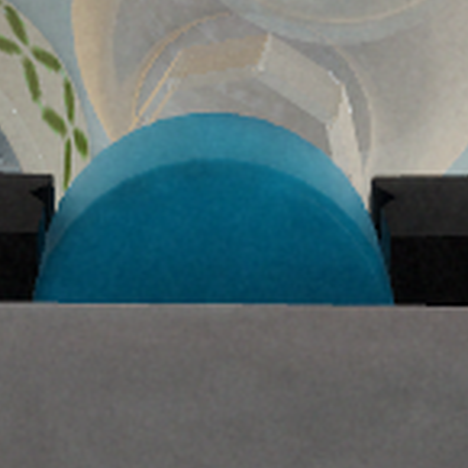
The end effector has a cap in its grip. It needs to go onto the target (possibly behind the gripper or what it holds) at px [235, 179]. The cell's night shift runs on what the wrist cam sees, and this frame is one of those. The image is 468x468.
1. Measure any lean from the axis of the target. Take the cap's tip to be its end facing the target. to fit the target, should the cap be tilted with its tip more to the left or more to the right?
right

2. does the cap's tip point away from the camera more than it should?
yes
